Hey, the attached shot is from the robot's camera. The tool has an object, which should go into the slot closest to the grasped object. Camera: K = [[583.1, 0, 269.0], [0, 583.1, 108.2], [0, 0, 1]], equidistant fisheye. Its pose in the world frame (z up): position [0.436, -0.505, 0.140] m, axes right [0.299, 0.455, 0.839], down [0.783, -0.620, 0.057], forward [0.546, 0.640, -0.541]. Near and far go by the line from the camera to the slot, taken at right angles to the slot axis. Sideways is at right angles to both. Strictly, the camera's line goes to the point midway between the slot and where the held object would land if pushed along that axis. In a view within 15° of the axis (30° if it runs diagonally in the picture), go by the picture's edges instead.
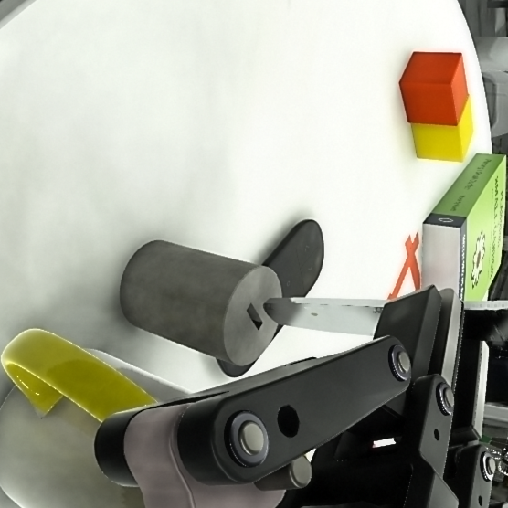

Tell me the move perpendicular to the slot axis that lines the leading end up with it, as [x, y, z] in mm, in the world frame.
[-1.6, -5.3, 0.0]

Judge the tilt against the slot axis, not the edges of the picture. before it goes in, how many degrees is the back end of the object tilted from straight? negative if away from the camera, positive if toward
+28°

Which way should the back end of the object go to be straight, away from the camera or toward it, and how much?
Away from the camera, 28 degrees.

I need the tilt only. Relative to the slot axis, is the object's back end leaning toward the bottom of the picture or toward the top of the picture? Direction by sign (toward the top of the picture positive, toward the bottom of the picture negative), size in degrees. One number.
6

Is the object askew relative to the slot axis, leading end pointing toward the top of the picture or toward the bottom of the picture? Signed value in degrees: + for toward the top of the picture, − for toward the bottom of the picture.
-6

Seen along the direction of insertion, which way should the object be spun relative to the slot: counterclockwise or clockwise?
It should be spun counterclockwise.

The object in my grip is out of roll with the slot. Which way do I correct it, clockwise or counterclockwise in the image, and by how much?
Counterclockwise, by 9°.

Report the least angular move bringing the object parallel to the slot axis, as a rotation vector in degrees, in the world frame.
[-7, 28, 0]

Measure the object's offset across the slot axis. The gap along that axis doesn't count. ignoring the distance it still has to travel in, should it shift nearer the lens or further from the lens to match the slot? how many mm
nearer the lens, 3.7 mm

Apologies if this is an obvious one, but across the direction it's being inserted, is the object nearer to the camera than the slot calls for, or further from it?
further

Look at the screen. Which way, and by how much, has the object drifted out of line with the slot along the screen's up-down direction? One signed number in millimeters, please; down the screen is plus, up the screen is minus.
-4.1 mm

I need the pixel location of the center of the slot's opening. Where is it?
(254, 316)

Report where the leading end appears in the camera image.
(269, 310)

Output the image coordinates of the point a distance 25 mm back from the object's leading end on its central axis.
(304, 313)

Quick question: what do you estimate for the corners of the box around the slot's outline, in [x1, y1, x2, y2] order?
[246, 302, 263, 330]

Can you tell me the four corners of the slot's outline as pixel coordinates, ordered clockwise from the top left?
(251, 302), (263, 322), (258, 330), (246, 310)

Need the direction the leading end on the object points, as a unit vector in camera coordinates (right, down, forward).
[-0.54, 0.24, 0.81]

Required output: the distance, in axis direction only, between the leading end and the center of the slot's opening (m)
0.0037

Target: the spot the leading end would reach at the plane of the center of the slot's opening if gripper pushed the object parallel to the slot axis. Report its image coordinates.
(261, 308)

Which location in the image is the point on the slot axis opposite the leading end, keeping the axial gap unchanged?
(262, 319)
